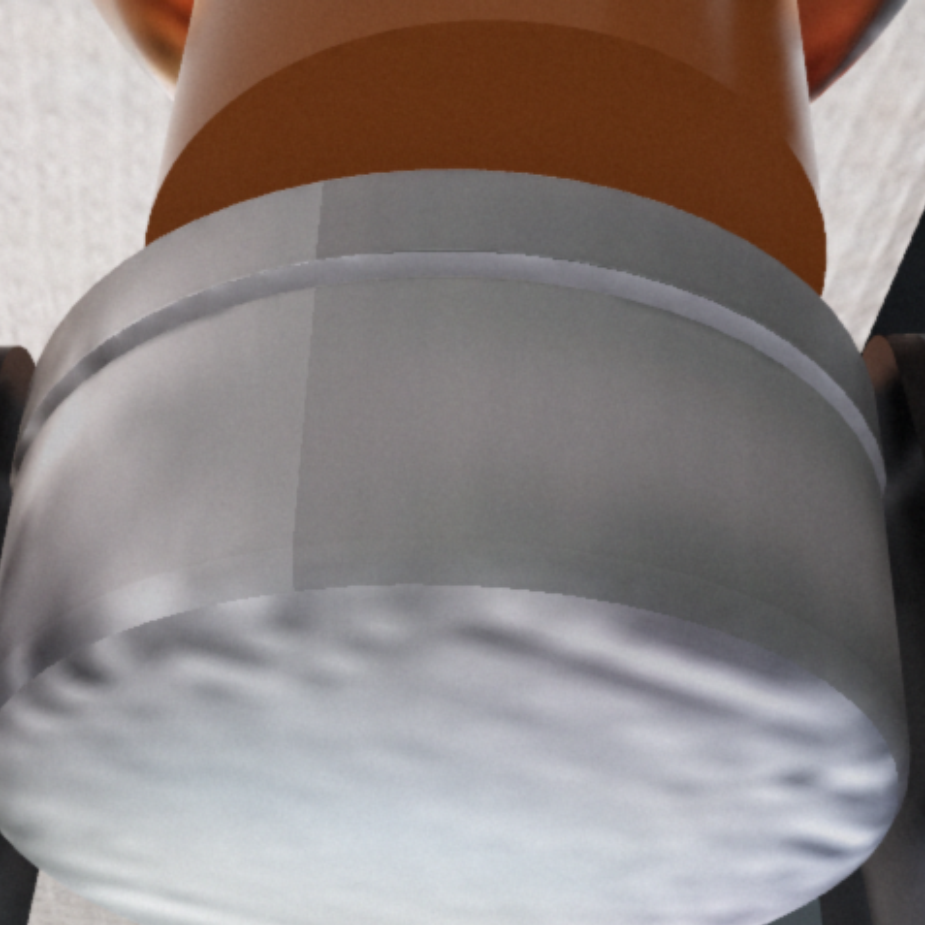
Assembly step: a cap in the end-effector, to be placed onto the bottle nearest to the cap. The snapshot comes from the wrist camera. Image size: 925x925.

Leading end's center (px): (441, 466)
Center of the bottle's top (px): (478, 295)
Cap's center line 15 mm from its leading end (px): (440, 743)
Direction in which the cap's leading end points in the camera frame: [0.05, -0.81, 0.58]
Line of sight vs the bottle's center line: 47°
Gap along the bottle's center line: 9 mm
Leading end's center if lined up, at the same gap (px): (477, 426)
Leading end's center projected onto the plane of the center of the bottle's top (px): (444, 337)
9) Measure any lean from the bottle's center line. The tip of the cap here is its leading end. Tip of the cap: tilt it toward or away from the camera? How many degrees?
Away, 2°
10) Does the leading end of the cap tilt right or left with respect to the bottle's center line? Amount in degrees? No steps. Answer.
Left, 1°
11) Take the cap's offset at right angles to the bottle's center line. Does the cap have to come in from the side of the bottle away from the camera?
Yes
